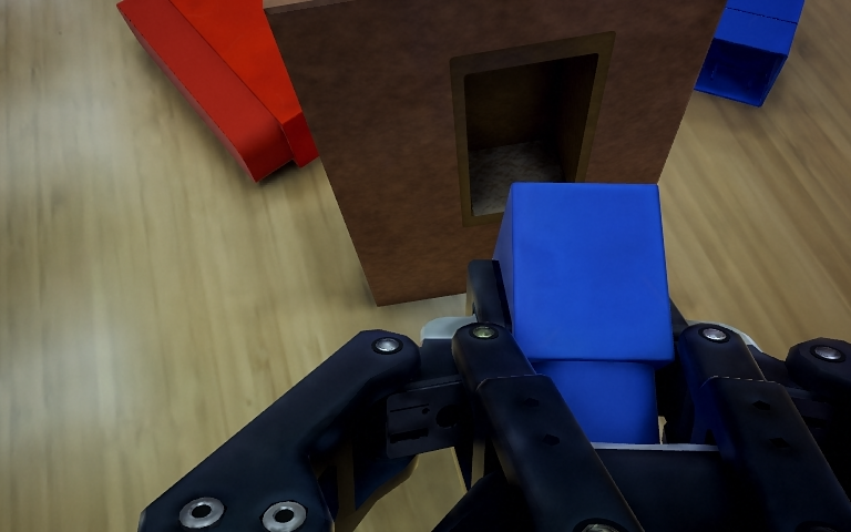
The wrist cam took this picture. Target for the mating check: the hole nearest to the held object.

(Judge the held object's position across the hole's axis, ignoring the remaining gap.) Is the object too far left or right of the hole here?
right
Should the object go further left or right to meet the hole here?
left
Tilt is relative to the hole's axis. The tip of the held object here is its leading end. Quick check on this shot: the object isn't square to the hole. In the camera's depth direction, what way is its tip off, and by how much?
Toward the camera, 7°
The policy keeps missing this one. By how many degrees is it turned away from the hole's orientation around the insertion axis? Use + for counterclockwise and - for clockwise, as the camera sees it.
-4°
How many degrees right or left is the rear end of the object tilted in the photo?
11° left.
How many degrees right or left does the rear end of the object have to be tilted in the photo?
11° right.
